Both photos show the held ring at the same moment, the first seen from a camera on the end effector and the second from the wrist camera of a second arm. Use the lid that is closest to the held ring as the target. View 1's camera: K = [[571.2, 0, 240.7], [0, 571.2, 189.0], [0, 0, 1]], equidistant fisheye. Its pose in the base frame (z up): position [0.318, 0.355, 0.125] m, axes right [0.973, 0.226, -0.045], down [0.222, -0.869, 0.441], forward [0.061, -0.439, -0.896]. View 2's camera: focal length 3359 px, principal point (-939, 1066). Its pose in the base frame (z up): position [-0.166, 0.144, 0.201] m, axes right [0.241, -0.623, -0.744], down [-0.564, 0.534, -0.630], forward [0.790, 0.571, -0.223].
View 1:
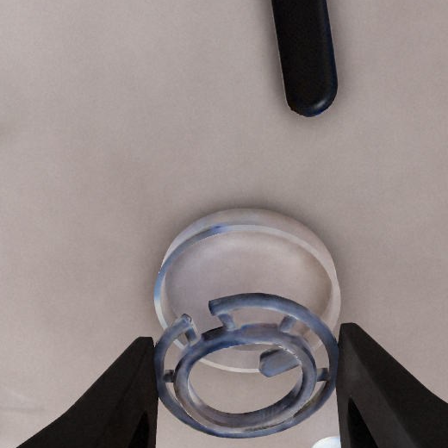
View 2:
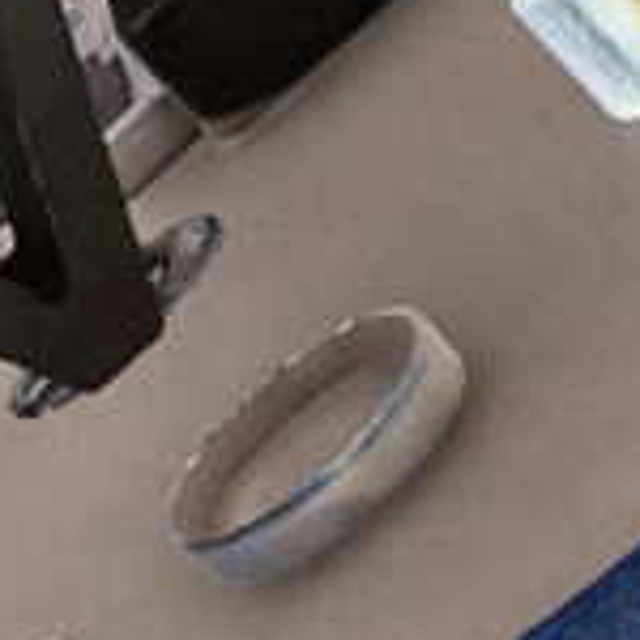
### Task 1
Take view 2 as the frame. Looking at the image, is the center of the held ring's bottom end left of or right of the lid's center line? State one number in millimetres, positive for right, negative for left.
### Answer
-6.9

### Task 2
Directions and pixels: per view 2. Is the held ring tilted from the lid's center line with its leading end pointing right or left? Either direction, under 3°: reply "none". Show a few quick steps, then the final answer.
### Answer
Leading end at (120, 325)
10 mm back along its center line: (74, 280)
If it were straight, that would be at (75, 279)
The difference has a component of 1.5 px left
At about 7.16 px/mm, that's 1.5 / 7.16 = 0.2 mm
Its back end leans asin(0.2 / 10) = 1° that way, so its leading end points right
=> none

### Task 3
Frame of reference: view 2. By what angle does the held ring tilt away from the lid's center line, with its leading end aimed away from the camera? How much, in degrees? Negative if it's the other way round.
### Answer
-3

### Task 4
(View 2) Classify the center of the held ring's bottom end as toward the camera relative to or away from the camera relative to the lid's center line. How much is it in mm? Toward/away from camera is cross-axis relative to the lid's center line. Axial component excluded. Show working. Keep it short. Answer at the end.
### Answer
View 2: leading end at (120, 325), lid at (291, 427)
View 1: leading end at (242, 368), lid at (246, 305)
Let g be the gap along the axis, d the offset away from view 2's camera, and s the offset to the right in view 2
s ≈ -6.9 mm
In view 2 it looks 28.3 mm out along the axis: 0.94 g + 0.35 d = 28.3
In view 1 it looks -0.1 mm across the axis (right is positive): 1.0 d + 0.06 s = -0.1
Solving: g = 30.0 mm, d = 0.3 mm
=> 0.3 mm away
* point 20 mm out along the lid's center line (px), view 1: (243, 359)
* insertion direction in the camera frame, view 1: [0.04, -0.44, 0.90]
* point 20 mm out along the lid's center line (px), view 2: (202, 337)
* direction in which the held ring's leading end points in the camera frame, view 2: [0.75, 0.64, 0.17]
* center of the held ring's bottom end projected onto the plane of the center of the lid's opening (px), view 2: (254, 459)
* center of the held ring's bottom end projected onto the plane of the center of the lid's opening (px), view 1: (247, 283)

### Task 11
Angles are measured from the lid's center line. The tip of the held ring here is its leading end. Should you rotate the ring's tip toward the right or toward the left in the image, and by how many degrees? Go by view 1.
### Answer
Toward the right, 3°

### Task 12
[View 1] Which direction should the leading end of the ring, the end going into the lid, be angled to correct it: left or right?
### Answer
right
